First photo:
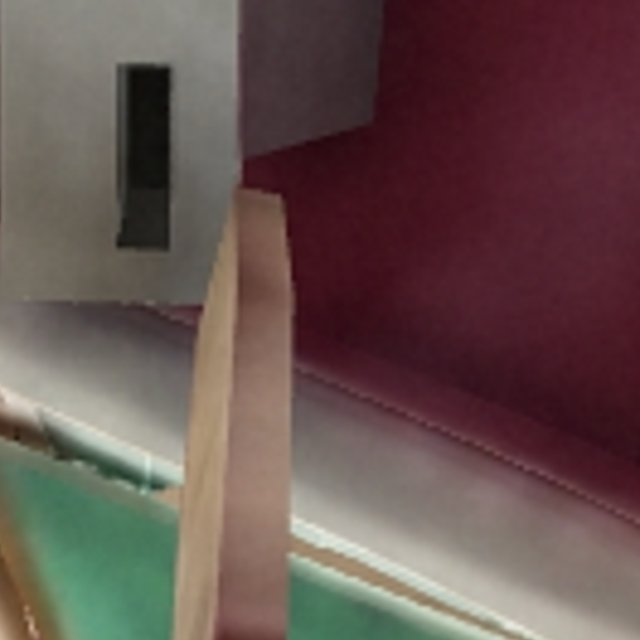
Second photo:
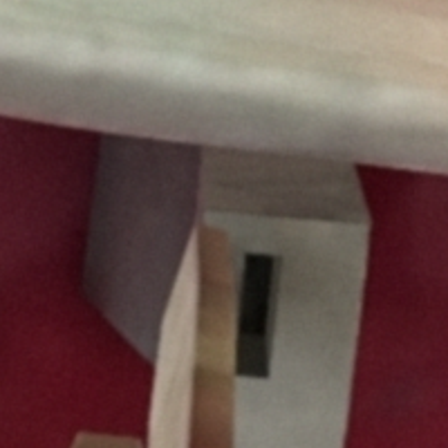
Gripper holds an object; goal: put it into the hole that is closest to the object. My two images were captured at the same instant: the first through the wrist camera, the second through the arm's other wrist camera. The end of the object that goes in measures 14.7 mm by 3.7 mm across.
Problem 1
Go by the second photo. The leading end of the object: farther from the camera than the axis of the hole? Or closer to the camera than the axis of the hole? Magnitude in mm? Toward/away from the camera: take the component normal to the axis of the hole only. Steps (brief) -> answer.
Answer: The second photo: leading end at (194, 276), hole at (257, 316)
The first photo: leading end at (239, 264), hole at (143, 158)
Let g be the gap along the axis, d the offset away from the second photo's camera, and s the offset to the right in the second photo
s ≈ -7.0 mm
In the second photo it looks -5.0 mm out along the axis: 0.32 g + 0.95 d + 0.05 s = -5.0
In the first photo it looks 6.8 mm out along the axis: 0.31 g - 0.92 d + 0.26 s = 6.8
Solving: g = 6.6 mm, d = -7.1 mm
Answer: 7.1 mm closer
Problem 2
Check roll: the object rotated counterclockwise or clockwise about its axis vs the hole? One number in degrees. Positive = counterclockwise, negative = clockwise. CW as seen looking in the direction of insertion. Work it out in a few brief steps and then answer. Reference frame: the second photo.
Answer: Across its leading end, its midline runs from (179, 271) to (210, 281)
Matched to the hole, that would run from (178, 275) to (211, 277)
So it's rolled about 13° clockwise
Answer: -13
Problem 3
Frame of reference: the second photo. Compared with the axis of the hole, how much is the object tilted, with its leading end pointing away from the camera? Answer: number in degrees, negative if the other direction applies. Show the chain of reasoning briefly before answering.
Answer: Leading end at (194, 276)
30 mm back along its center line: (193, 362)
If it were straight, that would be at (192, 366)
The difference has a component of 3.8 px closer to the camera
At about 9.56 px/mm, that's 3.8 / 9.56 = 0.4 mm
Its rear end leans asin(0.4 / 30) = 1° that way, so its leading end points farther from the camera
Answer: +1
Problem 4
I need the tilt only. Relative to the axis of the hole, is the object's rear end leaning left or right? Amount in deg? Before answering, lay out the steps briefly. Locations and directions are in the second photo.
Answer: Leading end at (194, 276)
30 mm back along its center line: (193, 362)
If it were straight, that would be at (192, 366)
The difference has a component of 0.5 px right
At about 10.24 px/mm, that's 0.5 / 10.24 = 0.0 mm
Its rear end leans asin(0.0 / 30) = 0° that way
Answer: 0°
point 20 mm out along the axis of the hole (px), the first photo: (128, 243)
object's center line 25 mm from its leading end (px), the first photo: (234, 398)
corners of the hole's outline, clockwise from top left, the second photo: (245, 252), (282, 255), (269, 379), (232, 375)
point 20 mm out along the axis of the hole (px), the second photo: (261, 375)
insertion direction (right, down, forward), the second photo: [0.15, -0.27, 0.95]
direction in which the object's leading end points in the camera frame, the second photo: [0.15, -0.26, 0.95]
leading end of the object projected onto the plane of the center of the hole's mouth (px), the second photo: (195, 259)
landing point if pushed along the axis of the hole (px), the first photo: (240, 235)
